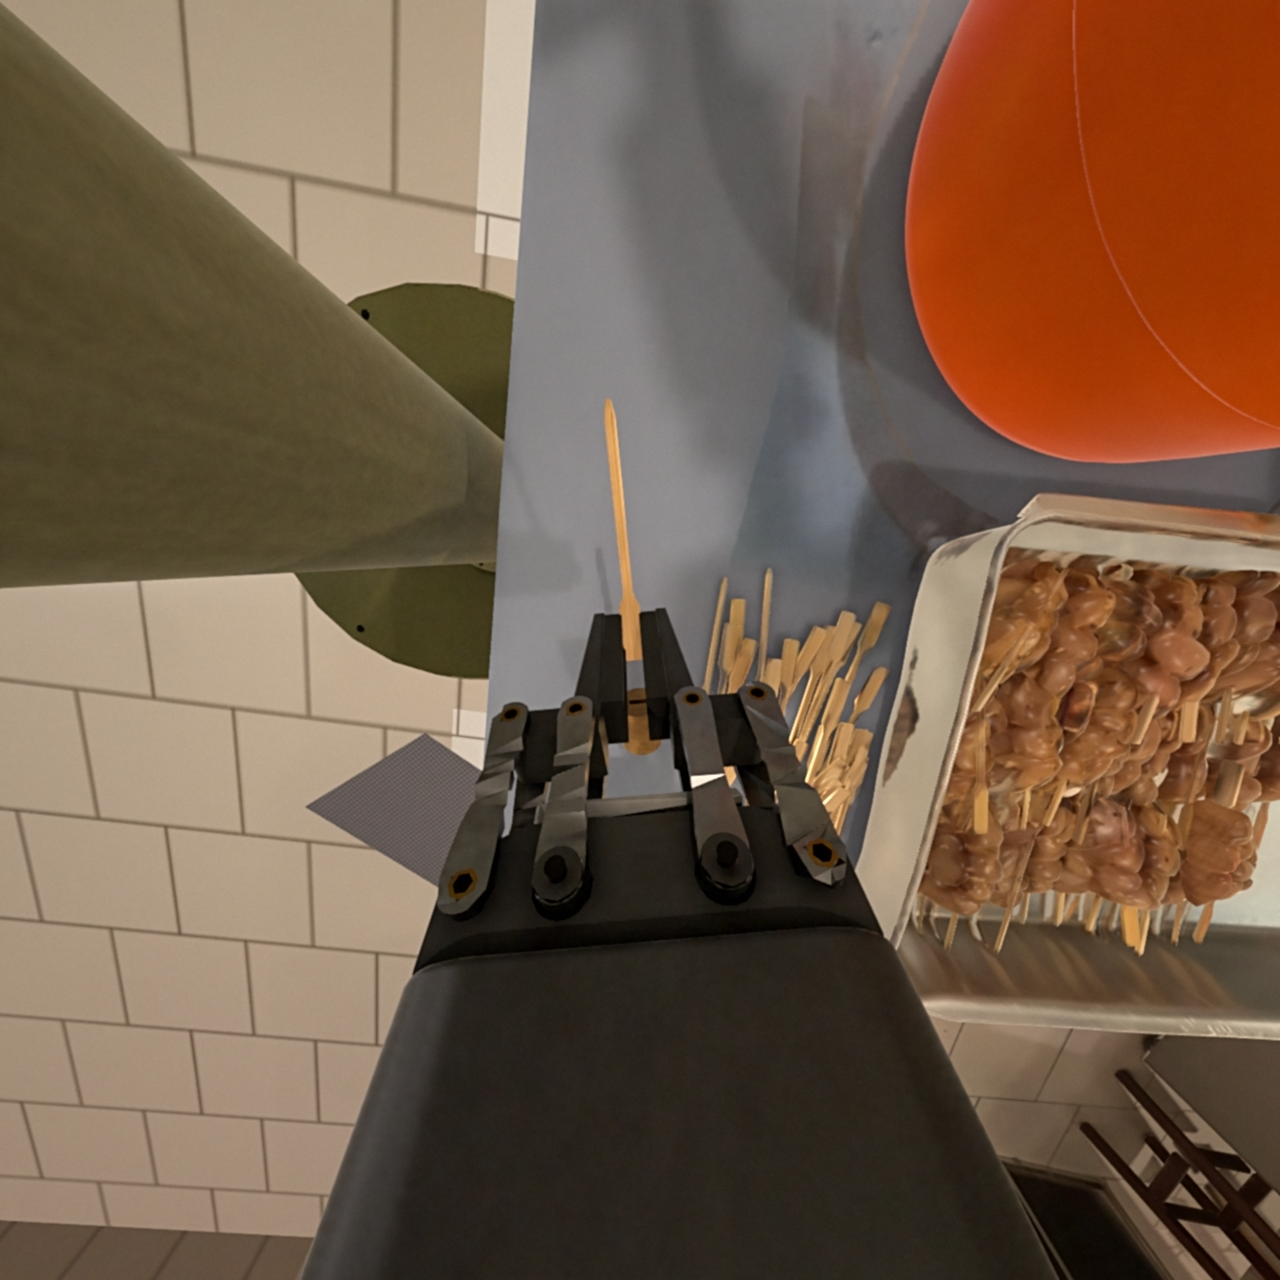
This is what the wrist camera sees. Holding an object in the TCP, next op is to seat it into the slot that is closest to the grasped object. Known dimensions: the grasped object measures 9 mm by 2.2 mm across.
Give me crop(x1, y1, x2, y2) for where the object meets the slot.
crop(560, 570, 720, 730)
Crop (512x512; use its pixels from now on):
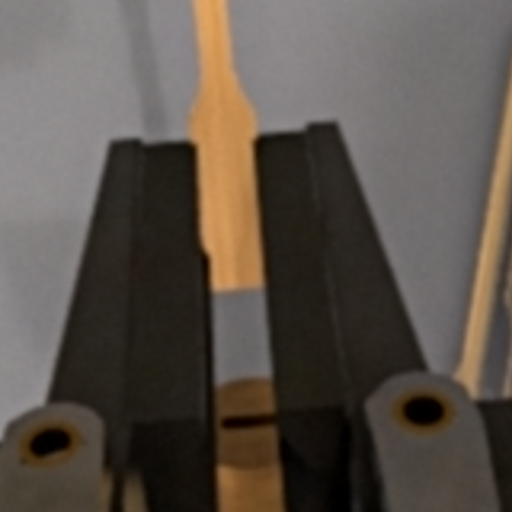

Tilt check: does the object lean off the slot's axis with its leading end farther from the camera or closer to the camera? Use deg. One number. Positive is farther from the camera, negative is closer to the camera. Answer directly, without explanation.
0

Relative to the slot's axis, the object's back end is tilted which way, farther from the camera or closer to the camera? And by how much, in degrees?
0°

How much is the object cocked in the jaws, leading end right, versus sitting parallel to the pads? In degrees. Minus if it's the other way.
0

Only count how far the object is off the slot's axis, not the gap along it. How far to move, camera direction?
1.9 mm away from the camera.

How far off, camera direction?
1.9 mm too close to the camera.

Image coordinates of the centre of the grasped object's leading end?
(239, 284)

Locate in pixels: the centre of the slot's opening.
(251, 421)

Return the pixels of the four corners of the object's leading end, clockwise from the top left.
(209, 282), (269, 277), (269, 286), (208, 291)

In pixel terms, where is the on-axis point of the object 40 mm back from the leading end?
(213, 36)

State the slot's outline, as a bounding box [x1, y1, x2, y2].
[220, 412, 282, 430]

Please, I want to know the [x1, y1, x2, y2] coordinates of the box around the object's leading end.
[208, 277, 269, 291]

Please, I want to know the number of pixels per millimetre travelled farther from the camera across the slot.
4.2

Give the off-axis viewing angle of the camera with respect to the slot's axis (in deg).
48°

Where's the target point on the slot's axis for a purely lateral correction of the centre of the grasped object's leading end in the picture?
(237, 277)

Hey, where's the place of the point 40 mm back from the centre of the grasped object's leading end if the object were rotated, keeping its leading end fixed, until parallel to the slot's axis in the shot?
(215, 37)
